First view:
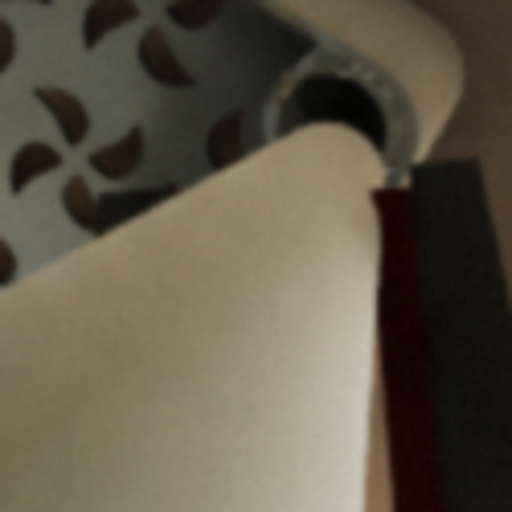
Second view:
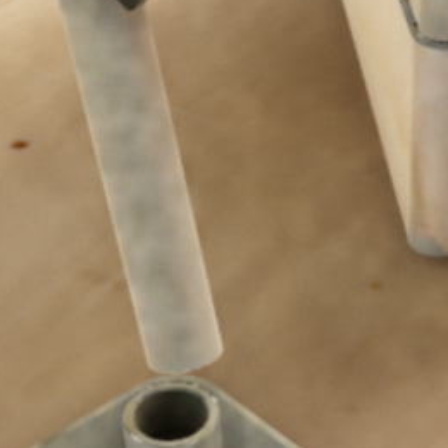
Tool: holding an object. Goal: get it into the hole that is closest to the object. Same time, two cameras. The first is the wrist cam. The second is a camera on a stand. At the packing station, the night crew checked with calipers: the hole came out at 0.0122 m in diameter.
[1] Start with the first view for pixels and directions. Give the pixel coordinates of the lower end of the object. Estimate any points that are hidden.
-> (326, 178)
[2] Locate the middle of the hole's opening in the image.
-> (330, 128)
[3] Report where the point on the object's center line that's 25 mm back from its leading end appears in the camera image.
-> (318, 192)
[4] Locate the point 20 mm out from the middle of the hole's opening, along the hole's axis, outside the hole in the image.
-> (275, 180)
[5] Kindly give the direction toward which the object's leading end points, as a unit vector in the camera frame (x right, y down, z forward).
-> [0.17, 0.02, 0.98]
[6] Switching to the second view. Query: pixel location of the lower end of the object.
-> (186, 358)
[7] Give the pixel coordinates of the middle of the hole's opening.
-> (170, 413)
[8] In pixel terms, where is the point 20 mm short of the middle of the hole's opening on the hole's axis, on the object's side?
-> (160, 318)
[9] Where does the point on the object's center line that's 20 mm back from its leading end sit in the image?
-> (158, 241)
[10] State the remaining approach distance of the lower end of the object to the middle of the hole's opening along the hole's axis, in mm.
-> 10.4 mm
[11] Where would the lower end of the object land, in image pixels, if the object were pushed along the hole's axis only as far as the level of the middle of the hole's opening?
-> (190, 406)
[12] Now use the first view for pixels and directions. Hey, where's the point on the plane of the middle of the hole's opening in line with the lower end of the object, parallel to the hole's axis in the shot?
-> (353, 151)
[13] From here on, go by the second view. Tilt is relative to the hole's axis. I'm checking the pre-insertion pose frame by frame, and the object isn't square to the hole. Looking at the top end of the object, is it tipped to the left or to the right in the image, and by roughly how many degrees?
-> To the left, about 7°
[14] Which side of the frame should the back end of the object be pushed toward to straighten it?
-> Right
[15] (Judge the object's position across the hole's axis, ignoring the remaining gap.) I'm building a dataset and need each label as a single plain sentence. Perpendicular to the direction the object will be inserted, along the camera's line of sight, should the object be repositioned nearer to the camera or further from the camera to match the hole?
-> It should be repositioned nearer to the camera.
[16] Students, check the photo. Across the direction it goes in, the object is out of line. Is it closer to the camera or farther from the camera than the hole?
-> Farther
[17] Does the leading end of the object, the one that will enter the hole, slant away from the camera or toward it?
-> toward
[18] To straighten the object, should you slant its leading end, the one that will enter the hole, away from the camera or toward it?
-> away
